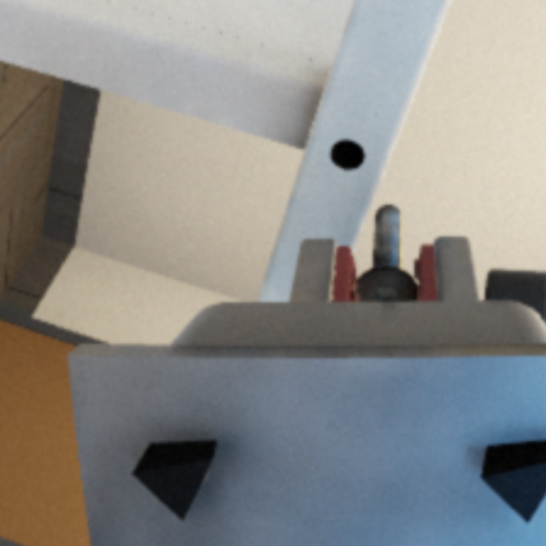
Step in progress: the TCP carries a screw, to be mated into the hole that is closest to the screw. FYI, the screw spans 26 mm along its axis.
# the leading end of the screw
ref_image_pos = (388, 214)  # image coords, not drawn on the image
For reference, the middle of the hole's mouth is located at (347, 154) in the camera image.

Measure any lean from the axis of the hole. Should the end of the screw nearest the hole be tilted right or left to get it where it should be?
right
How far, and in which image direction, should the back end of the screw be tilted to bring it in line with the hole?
3.0° to the left
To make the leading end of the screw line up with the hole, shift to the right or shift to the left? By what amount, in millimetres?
left, 9 mm
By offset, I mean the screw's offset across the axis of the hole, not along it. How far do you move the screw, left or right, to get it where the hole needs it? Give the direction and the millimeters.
9 mm left
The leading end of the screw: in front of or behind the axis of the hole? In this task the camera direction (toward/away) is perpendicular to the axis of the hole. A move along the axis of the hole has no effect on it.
behind
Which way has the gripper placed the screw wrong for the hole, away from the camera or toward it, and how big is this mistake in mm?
Away from the camera, 6 mm.
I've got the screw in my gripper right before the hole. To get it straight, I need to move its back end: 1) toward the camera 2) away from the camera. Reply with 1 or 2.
2
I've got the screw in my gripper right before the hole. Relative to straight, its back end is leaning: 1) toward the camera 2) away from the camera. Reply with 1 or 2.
1
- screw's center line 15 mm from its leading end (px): (387, 258)
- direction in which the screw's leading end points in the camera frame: [0.05, -0.51, 0.86]
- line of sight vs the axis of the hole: 31.1°
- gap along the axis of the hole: 7 mm
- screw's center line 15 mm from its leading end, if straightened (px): (381, 265)
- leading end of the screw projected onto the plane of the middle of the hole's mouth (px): (391, 193)
